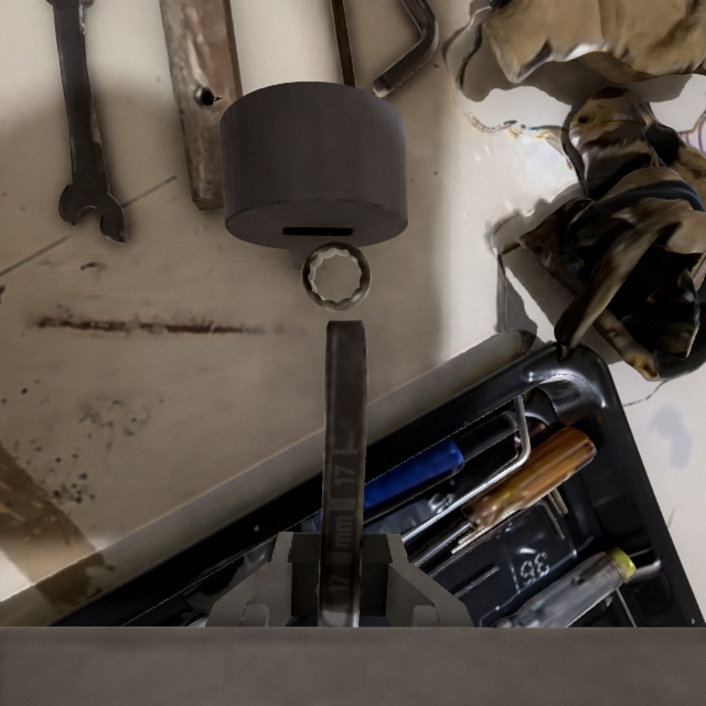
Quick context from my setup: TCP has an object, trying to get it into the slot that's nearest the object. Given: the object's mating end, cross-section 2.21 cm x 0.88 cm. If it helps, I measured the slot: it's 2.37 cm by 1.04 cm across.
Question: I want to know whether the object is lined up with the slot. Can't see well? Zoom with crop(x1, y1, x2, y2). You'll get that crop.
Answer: crop(150, 170, 520, 540)
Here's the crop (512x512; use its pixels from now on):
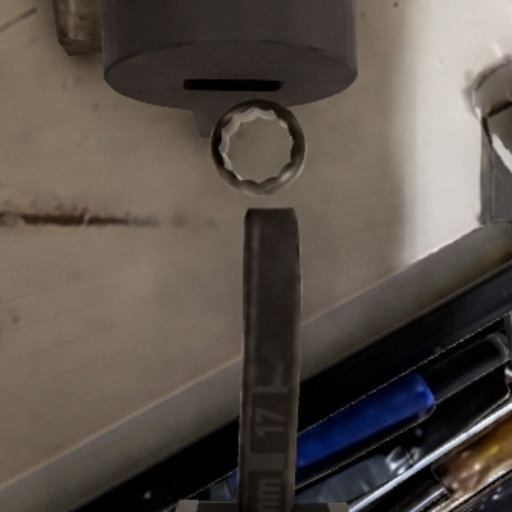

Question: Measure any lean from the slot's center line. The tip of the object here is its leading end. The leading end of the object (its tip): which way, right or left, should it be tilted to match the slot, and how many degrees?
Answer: Left, 4°

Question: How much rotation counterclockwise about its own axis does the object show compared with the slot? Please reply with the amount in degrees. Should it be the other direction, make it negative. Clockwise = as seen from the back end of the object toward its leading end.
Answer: 16

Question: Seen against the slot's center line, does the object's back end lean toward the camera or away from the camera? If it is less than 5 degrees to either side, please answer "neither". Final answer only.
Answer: neither

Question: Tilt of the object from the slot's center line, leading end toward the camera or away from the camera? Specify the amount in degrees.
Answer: away, 1 degree

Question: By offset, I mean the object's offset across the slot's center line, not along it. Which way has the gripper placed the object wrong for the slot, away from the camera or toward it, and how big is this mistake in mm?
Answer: Toward the camera, 4.5 mm.

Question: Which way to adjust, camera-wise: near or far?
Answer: Far.

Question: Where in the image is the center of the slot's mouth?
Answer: (233, 85)

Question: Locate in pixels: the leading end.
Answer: (259, 101)

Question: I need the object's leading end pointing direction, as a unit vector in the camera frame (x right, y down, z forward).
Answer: [0.03, -1.00, -0.05]

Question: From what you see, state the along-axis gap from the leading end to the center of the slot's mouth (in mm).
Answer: 4.8 mm

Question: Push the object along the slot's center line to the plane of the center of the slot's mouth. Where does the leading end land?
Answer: (258, 79)

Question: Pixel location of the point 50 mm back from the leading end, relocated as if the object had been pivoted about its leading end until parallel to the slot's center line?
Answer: (267, 313)

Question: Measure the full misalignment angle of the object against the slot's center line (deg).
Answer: 4 degrees
